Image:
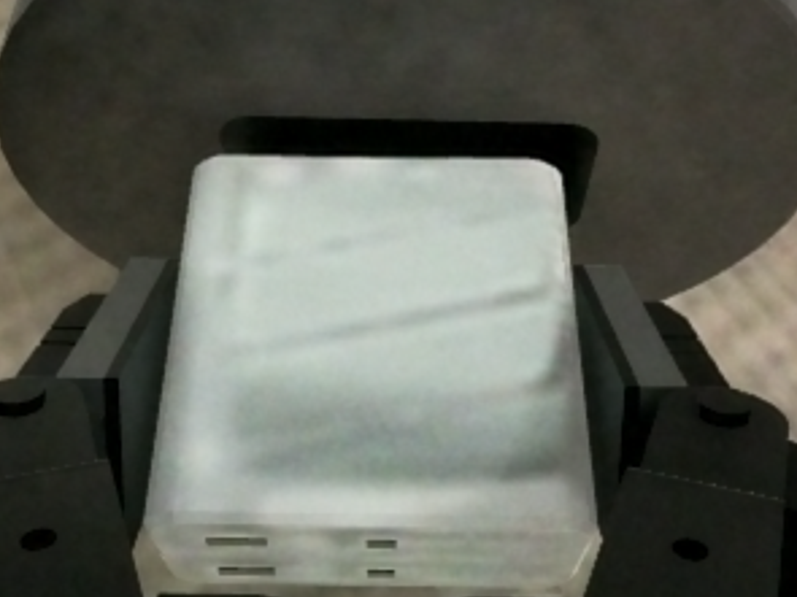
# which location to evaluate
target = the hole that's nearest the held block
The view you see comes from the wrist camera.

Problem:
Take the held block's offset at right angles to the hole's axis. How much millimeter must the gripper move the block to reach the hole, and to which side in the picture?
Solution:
4.5 mm to the right
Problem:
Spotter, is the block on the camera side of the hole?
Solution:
Yes
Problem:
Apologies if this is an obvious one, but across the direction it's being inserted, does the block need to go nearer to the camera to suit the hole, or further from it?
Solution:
further
